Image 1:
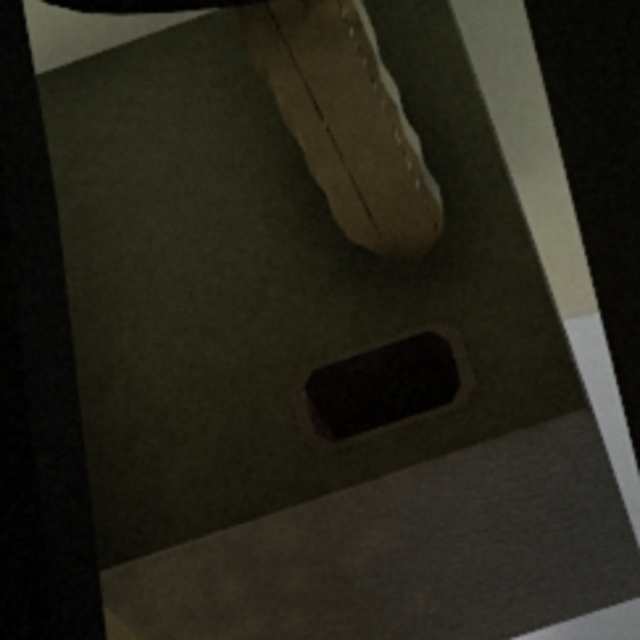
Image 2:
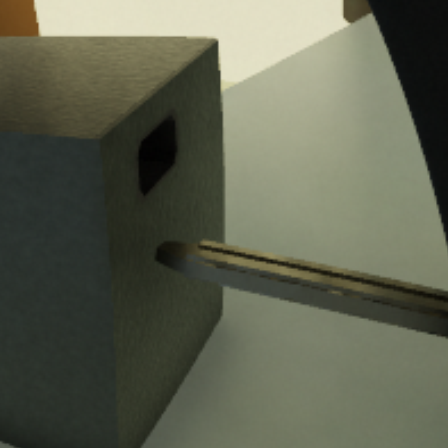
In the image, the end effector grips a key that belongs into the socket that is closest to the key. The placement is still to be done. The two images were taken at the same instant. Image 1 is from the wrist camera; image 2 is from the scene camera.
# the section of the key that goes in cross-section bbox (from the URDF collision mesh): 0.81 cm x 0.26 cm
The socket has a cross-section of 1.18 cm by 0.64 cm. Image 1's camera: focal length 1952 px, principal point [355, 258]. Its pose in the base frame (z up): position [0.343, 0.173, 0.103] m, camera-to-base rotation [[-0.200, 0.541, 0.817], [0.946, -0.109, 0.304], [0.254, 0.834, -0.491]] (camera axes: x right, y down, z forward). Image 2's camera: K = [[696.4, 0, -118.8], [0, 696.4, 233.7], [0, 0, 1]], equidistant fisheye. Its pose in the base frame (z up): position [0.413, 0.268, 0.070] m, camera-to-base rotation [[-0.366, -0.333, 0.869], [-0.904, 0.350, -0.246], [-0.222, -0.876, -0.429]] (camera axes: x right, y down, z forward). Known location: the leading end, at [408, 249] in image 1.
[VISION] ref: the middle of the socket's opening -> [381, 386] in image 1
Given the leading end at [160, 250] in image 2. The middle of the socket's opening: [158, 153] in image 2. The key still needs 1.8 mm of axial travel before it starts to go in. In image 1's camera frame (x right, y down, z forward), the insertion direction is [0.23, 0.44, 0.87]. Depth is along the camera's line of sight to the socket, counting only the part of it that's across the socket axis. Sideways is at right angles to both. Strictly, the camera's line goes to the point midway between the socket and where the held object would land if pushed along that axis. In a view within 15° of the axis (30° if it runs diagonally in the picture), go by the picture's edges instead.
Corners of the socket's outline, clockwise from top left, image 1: [298, 375], [443, 325], [466, 397], [318, 448]
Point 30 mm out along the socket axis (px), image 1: [276, 202]
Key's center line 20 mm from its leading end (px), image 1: [344, 111]
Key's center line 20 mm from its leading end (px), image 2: [332, 287]
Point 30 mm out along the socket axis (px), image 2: [423, 187]
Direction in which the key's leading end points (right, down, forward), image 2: [-0.73, -0.18, 0.66]
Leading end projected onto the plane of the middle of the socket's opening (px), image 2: [146, 248]
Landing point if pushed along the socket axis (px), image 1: [412, 259]
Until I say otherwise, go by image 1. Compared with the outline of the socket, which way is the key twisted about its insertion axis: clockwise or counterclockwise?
It's twisted clockwise.
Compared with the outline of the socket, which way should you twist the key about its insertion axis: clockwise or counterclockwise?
Twist it counterclockwise.
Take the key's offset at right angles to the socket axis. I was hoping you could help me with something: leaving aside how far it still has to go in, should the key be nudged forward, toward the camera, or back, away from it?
forward
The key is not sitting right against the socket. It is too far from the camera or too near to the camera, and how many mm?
Too far from the camera, by 8.5 mm.
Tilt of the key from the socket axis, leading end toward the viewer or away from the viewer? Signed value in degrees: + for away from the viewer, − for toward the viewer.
-2
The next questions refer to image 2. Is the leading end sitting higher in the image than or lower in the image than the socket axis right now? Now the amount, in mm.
10.8 mm lower
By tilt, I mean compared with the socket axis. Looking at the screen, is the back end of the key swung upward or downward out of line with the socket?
downward
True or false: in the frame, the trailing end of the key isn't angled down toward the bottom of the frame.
False
